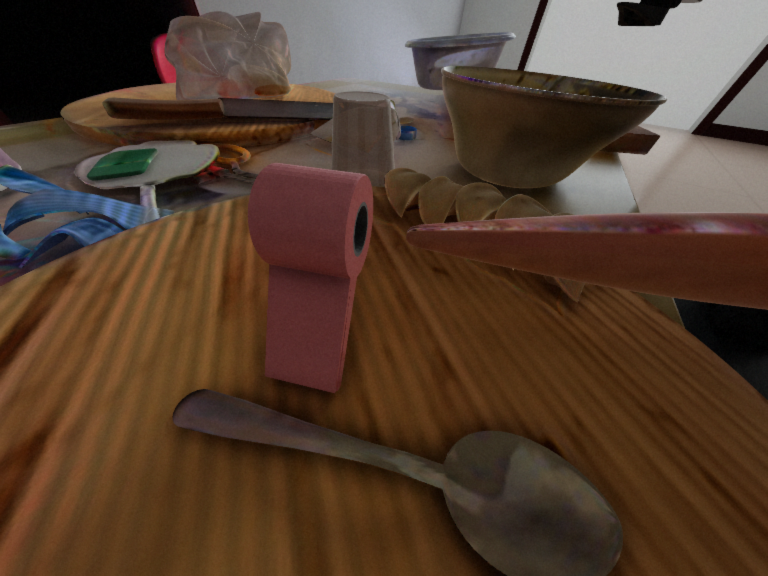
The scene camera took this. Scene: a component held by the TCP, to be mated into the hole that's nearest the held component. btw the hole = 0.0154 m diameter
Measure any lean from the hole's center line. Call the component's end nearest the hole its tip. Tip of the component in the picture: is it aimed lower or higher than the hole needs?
lower
